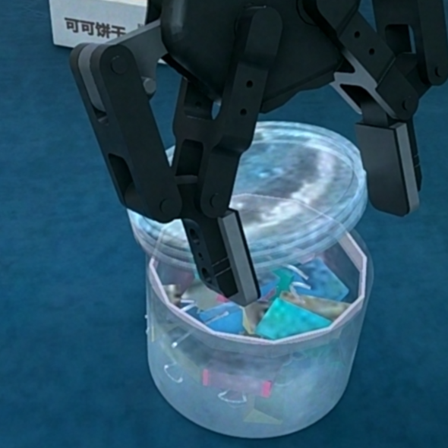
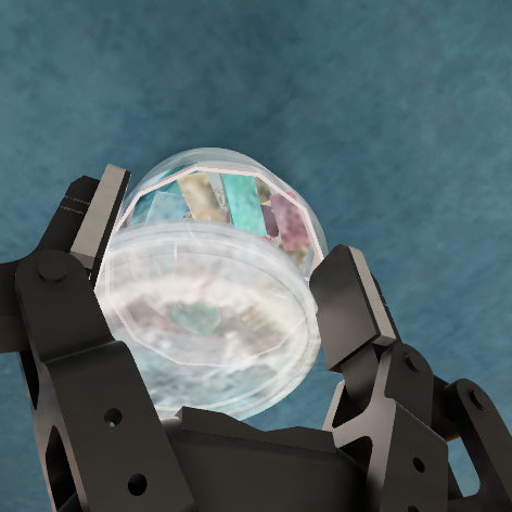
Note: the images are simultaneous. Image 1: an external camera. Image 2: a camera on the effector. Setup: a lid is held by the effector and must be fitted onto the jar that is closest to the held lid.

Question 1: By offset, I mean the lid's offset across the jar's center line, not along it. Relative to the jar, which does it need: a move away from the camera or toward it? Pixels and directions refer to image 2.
toward

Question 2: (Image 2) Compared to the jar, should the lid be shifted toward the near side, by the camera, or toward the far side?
Toward the near side, 14.9 mm.

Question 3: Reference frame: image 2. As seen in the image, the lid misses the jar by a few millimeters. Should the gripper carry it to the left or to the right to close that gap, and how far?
To the right, 12.7 mm

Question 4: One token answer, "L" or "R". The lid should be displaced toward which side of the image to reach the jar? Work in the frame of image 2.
R

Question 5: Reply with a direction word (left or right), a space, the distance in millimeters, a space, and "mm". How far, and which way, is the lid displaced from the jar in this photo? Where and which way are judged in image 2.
left 12.7 mm

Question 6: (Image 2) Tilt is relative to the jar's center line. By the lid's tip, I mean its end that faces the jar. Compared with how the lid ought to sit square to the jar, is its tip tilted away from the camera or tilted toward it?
Toward it
